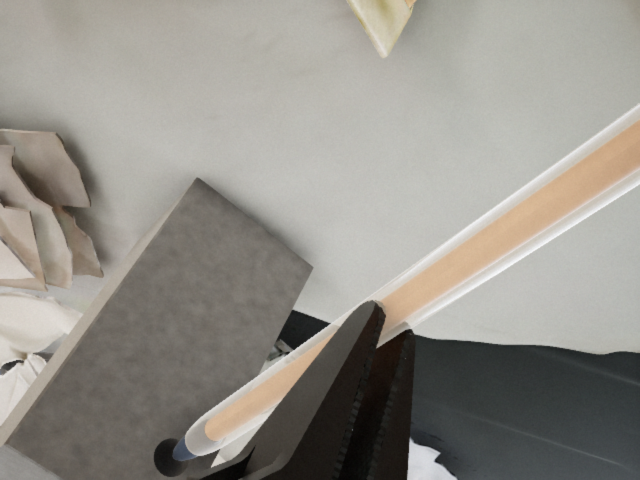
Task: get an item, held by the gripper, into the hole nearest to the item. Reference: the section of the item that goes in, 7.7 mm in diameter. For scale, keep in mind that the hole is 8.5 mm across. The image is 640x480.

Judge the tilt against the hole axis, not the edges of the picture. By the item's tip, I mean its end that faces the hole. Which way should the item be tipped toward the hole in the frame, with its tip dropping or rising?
rising
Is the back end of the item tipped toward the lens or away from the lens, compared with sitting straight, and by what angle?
Away from the lens, 6°
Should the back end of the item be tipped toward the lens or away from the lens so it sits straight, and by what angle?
Toward the lens, 6°
